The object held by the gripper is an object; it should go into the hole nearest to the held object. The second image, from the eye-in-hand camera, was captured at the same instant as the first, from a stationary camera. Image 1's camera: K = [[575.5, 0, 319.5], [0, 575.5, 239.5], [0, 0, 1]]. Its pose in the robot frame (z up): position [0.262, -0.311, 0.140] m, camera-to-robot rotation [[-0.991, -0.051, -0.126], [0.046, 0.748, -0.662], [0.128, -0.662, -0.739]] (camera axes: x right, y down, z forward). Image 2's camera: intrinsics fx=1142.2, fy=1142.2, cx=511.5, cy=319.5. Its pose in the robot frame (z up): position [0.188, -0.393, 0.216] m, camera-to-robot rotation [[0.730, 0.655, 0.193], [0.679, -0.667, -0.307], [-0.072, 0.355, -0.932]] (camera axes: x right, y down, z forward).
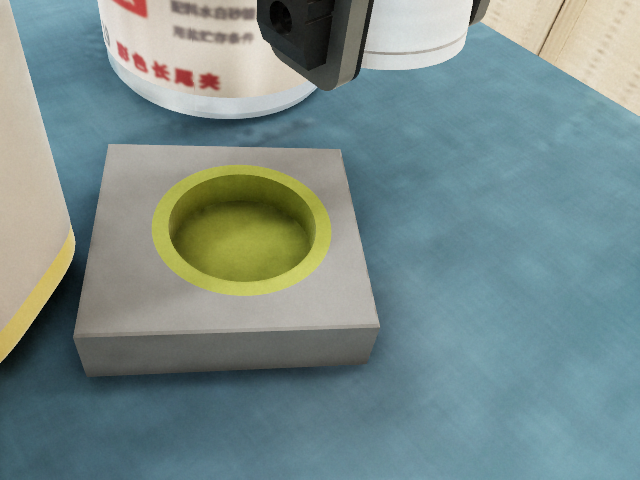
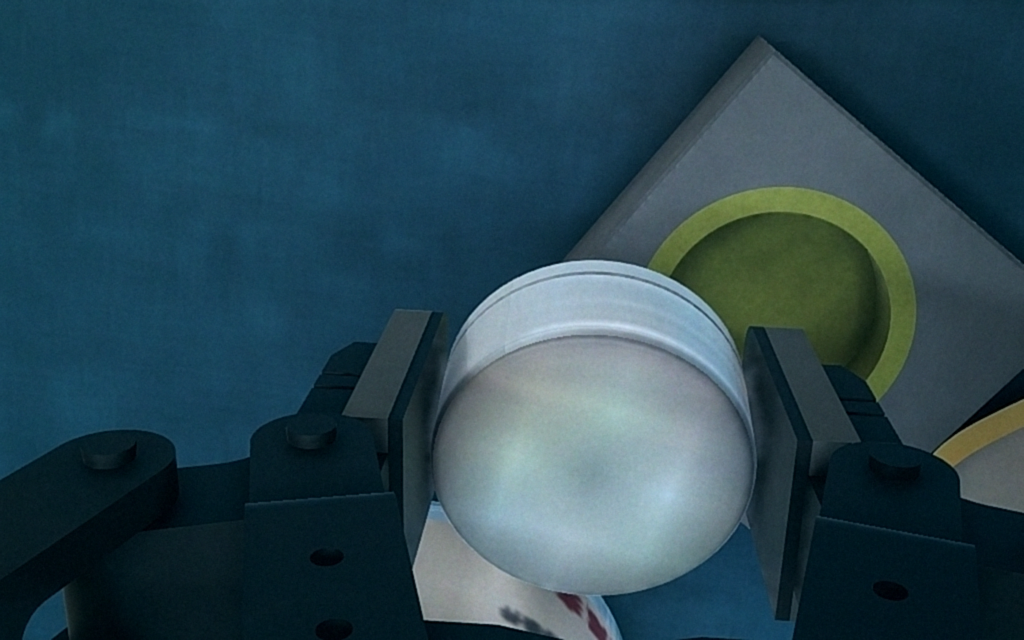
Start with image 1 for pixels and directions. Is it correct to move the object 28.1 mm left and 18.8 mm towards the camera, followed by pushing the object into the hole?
Not yet. Tilt the object's rear end 6° right and 5° towards the camera, pivoting on its leading end. Then make that move, and guide it straight in.
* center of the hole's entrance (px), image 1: [243, 223]
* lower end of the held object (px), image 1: [379, 31]
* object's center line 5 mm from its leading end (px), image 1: [381, 10]
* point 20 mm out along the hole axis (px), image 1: [246, 171]
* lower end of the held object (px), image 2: [593, 393]
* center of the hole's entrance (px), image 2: [773, 322]
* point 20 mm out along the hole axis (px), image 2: [790, 365]
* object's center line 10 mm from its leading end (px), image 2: [592, 435]
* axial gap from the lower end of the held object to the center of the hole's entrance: 53.6 mm
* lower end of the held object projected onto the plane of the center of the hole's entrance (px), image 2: [595, 270]
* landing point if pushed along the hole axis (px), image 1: [343, 192]

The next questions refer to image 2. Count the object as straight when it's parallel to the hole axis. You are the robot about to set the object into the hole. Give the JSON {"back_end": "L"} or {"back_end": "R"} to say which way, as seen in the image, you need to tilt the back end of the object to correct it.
{"back_end": "R"}

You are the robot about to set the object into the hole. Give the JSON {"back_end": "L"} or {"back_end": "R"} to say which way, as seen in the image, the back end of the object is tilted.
{"back_end": "L"}

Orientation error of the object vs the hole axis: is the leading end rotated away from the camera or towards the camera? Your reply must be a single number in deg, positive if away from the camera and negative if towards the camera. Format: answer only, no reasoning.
-8

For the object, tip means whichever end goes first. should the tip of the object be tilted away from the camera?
yes
